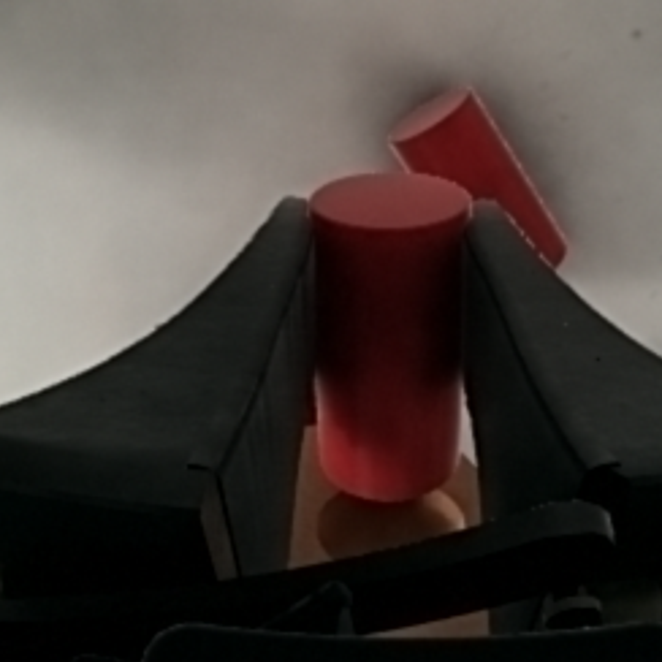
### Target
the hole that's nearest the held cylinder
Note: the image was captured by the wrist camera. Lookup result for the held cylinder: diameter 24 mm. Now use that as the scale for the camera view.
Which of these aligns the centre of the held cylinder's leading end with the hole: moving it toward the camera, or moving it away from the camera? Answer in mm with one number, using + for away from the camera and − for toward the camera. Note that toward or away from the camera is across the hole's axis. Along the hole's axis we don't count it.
-5.0

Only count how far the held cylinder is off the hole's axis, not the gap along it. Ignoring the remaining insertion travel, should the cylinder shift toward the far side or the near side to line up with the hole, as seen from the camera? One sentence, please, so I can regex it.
It should shift toward the near side.

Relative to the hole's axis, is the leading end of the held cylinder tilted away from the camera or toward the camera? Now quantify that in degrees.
away, 0.7 degrees

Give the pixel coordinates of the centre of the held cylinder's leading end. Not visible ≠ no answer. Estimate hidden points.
[389, 456]

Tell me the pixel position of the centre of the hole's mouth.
[390, 525]

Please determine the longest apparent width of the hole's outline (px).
149 px

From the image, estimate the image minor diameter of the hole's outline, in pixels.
98 px

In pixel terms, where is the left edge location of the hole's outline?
[316, 523]

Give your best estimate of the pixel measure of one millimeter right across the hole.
5.7

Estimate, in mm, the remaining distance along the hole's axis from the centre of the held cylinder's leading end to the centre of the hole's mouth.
12.4 mm

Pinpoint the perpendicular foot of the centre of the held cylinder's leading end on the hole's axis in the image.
[391, 474]

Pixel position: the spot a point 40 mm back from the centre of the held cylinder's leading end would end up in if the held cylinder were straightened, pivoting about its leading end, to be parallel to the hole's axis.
[391, 251]

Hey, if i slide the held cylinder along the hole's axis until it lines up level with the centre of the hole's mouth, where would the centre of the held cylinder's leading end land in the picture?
[389, 506]
